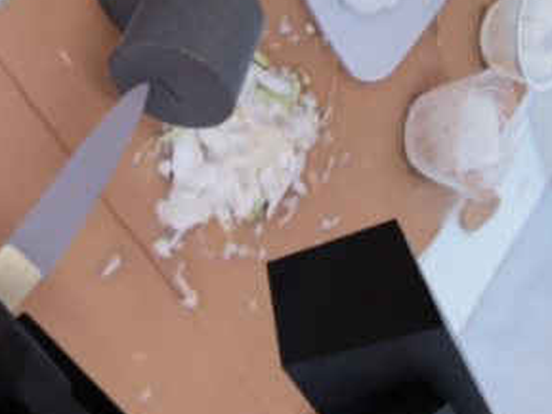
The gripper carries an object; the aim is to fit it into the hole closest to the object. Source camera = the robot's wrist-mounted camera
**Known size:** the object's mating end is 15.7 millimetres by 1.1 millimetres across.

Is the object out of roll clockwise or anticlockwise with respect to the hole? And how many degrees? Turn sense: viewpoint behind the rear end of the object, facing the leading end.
0 deg
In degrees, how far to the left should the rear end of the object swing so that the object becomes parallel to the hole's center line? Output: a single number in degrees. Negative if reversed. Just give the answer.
-7
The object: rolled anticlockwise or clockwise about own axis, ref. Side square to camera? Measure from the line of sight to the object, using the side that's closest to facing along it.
Clockwise
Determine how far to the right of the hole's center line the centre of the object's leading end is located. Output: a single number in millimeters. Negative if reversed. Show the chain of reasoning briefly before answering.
Leading end at (147, 83), hole at (169, 89)
Gap along the axis ≈ 3.4 mm
Pushed straight in, it lands at (150, 78)
Its miss has a component of 22.1 px to the left
Scale that way ≈ 2.1 px/mm
Offset = 22.1 / 2.1 = 10.5 mm
Answer: -10.5
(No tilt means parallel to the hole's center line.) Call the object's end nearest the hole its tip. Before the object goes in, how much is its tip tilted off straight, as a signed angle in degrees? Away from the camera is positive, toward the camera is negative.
+6°
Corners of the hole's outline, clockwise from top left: (157, 79), (160, 78), (181, 100), (178, 100)
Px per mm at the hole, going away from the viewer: 1.1
